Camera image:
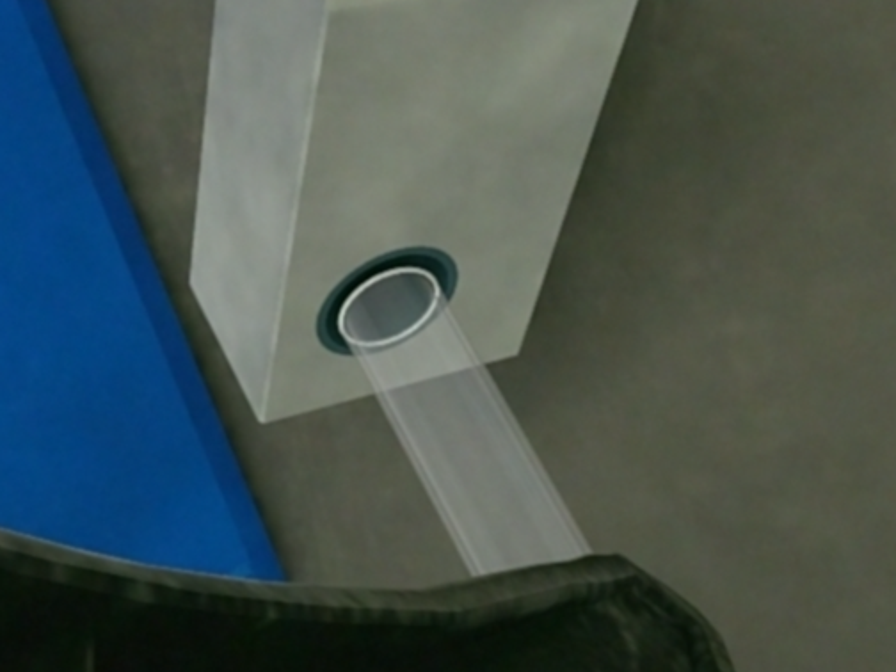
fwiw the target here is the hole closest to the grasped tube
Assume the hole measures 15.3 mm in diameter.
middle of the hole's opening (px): (387, 302)
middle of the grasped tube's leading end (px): (388, 306)
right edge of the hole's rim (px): (446, 268)
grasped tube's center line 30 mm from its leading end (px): (503, 514)
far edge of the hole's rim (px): (406, 334)
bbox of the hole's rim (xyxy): [325, 254, 448, 348]
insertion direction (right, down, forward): [-0.44, -0.73, 0.52]
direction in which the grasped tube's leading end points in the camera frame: [-0.41, -0.72, 0.56]
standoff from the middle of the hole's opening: 1 mm
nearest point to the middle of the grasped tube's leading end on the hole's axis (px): (390, 307)
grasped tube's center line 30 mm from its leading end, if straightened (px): (512, 516)
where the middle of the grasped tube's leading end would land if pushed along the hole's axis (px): (385, 301)
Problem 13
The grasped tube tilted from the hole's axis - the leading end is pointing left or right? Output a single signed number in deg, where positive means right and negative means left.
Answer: 1
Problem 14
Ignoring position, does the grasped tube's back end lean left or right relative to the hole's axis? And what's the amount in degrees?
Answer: left, 1°
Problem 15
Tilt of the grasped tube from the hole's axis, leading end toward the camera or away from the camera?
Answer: away
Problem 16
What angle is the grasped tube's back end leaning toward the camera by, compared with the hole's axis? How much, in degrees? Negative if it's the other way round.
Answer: 3
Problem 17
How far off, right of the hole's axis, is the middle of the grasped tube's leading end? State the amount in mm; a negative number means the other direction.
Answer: 0
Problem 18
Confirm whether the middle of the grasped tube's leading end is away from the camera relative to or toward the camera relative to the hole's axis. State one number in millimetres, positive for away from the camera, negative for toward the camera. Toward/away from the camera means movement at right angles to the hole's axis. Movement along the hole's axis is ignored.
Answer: 0
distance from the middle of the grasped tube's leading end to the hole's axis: 0 mm
